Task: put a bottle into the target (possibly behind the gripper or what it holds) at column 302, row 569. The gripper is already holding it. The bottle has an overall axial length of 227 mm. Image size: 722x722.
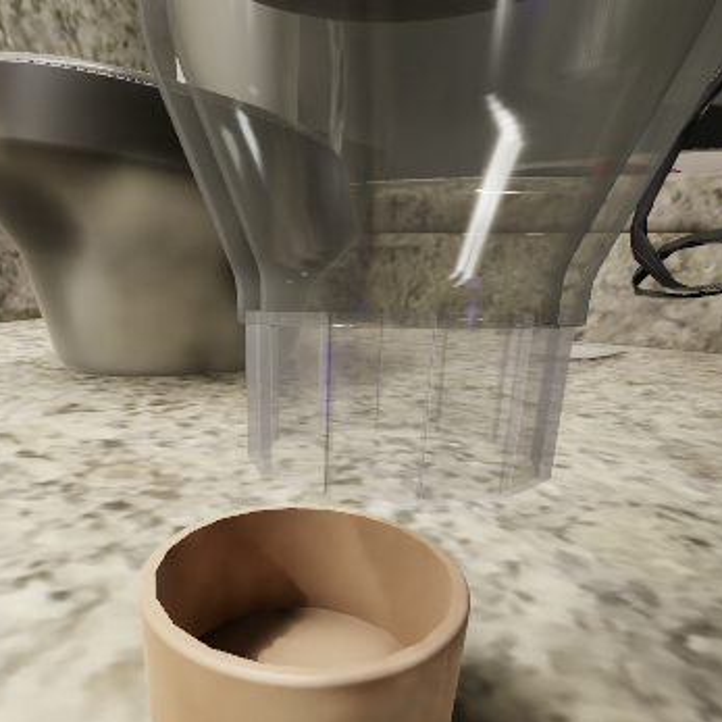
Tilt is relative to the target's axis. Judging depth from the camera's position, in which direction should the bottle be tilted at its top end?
Toward the camera's position
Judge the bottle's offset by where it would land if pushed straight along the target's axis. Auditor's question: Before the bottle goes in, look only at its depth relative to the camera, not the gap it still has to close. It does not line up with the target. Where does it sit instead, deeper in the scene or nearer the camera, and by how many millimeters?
Deeper in the scene, 6.1 mm
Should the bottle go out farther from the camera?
No
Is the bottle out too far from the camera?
Yes
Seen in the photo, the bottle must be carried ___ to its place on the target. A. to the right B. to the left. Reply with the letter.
B
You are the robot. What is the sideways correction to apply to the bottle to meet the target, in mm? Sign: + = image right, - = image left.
-11.7 mm
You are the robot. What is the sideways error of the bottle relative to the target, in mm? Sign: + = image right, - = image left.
+11.7 mm
